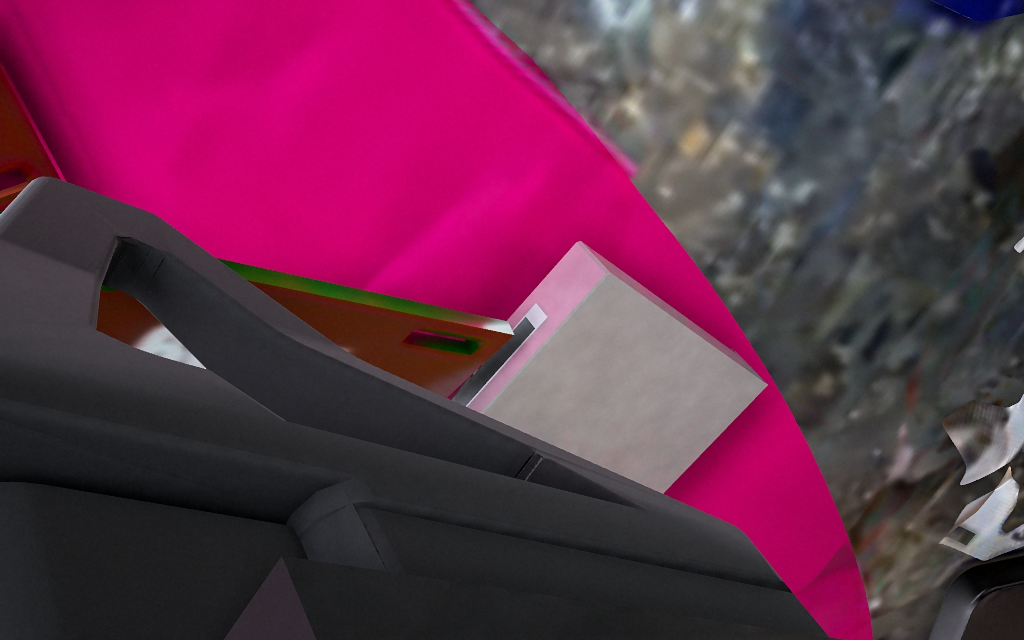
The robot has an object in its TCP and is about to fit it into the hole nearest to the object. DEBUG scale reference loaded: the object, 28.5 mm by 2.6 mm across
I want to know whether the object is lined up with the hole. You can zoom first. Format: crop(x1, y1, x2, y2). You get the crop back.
crop(60, 80, 620, 640)
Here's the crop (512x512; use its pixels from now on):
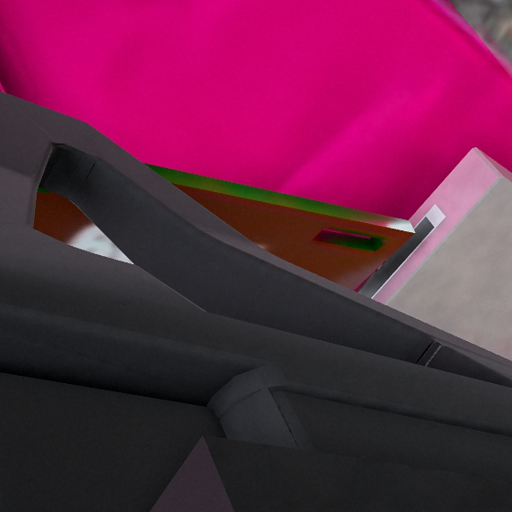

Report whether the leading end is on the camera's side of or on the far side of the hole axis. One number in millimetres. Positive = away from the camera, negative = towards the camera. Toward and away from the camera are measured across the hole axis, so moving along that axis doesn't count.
0.2

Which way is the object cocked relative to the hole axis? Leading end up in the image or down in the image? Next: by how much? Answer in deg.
12 deg up

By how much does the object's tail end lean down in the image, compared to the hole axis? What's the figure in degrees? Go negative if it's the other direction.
12

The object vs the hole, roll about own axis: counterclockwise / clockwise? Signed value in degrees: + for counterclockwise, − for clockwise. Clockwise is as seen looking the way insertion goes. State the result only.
-14

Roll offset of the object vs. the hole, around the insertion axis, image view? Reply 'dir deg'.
cw 14

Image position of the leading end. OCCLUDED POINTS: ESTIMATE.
(359, 276)

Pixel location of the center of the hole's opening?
(375, 282)

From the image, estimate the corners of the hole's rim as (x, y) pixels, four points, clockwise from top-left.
(425, 216), (434, 227), (326, 347), (319, 335)

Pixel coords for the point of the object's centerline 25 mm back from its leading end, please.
(245, 259)

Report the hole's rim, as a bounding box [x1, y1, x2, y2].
[319, 216, 434, 347]

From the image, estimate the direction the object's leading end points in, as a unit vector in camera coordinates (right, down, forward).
[0.67, 0.15, 0.73]

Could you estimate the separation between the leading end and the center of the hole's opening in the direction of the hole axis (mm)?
4.0

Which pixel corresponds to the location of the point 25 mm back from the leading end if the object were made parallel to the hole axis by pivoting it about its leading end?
(254, 225)

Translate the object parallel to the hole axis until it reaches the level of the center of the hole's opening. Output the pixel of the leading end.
(374, 283)

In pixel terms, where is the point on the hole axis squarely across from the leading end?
(360, 275)
